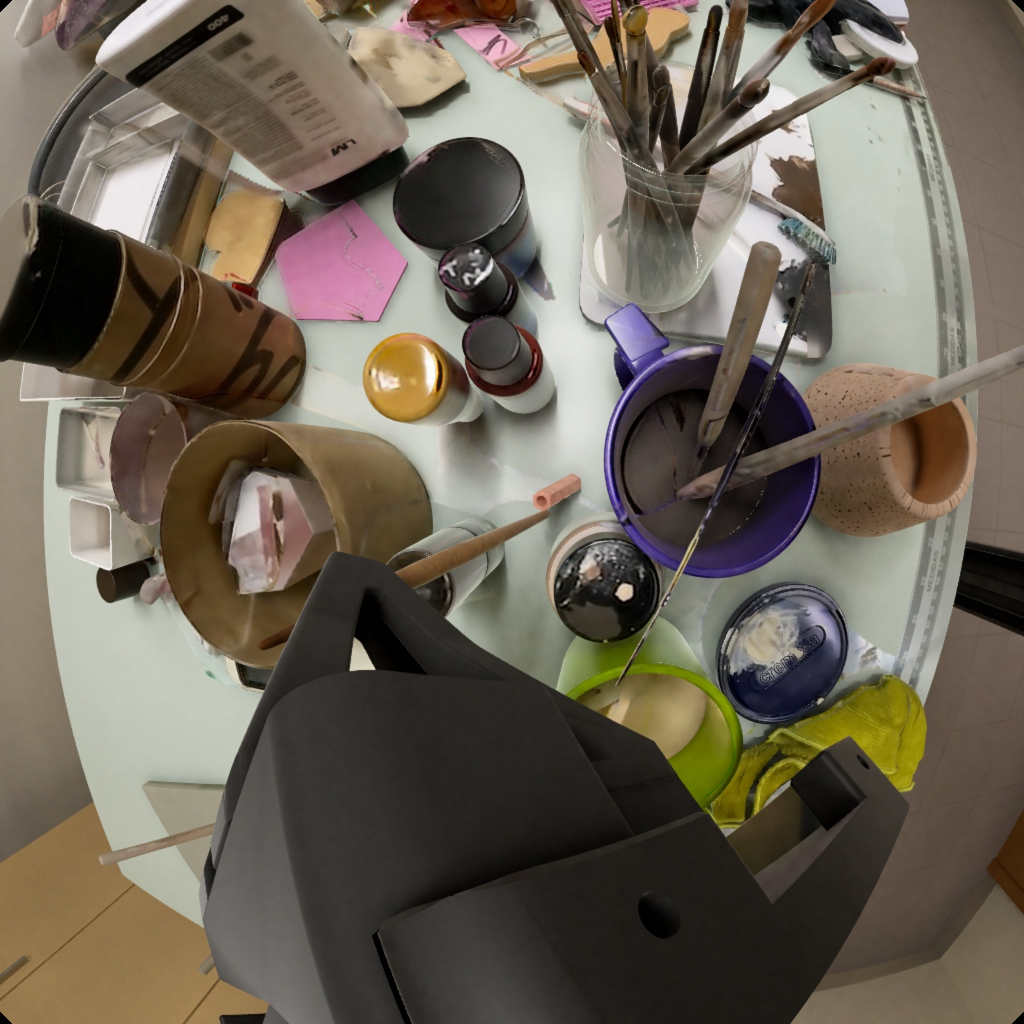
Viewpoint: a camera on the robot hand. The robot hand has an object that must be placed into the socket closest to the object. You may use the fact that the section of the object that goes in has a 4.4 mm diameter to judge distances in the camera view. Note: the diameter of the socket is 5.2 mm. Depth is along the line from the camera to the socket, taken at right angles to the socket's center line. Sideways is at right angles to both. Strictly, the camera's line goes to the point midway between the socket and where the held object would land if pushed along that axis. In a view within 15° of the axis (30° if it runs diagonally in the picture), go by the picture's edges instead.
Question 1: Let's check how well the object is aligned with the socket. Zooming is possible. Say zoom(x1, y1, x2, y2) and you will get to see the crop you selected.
zoom(490, 460, 590, 560)
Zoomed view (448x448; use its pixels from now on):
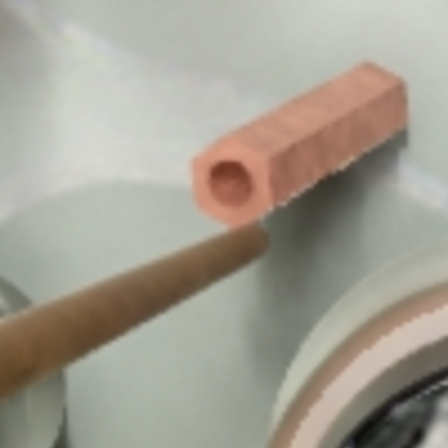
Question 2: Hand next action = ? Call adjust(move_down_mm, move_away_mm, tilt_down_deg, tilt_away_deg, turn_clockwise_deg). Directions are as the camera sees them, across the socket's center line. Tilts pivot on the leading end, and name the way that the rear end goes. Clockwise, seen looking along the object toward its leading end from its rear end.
adjust(-6.4, 0.1, 3, 9, 0)
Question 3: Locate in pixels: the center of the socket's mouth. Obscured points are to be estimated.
(230, 183)
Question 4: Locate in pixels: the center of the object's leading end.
(257, 239)
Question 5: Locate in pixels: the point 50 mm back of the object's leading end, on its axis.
(71, 326)
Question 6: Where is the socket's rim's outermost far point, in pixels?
(212, 195)
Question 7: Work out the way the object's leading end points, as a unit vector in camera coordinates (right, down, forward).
[0.38, -0.14, 0.92]
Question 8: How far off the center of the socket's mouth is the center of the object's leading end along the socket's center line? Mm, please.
1.4 mm
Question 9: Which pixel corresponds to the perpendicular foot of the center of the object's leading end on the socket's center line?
(225, 187)
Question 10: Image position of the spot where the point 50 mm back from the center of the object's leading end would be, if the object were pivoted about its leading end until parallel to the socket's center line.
(17, 392)
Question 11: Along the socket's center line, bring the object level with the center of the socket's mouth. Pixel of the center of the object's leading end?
(263, 235)
